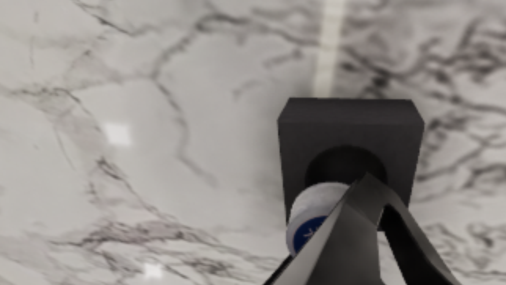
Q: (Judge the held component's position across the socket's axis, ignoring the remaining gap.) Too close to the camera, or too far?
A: Too far.
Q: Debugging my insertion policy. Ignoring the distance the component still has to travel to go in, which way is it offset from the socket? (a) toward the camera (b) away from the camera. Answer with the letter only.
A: b
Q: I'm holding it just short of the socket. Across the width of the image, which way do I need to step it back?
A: To the right.
